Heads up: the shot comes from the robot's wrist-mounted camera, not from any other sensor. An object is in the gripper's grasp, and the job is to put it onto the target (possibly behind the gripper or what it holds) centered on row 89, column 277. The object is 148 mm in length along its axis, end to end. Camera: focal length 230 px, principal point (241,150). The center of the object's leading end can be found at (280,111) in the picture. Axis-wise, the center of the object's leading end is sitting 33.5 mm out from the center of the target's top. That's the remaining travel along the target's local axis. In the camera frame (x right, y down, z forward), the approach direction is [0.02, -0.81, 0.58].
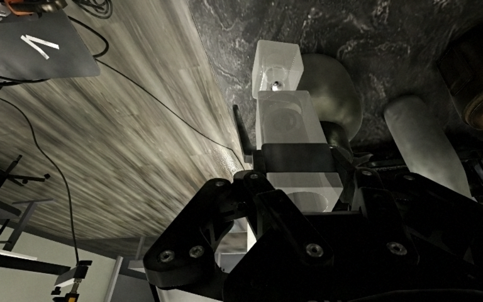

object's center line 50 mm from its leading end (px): (287,148)
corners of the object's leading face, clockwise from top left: (257,90), (309,89), (299,129), (255,129)
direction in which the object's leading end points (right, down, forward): [0.00, -0.73, 0.68]
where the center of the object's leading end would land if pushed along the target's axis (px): (277,88)
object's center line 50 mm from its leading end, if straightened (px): (284,153)
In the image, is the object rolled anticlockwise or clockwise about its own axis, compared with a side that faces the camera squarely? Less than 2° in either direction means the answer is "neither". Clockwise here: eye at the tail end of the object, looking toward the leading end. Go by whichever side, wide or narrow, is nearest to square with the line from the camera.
clockwise
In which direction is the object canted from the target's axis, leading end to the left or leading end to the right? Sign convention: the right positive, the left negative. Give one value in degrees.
-3
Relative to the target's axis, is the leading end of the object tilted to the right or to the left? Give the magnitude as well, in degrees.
left, 3°
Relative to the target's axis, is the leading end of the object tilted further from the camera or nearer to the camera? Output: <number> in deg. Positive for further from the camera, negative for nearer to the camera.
7
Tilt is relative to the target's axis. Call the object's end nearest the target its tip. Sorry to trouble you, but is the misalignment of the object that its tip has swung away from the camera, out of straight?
Yes
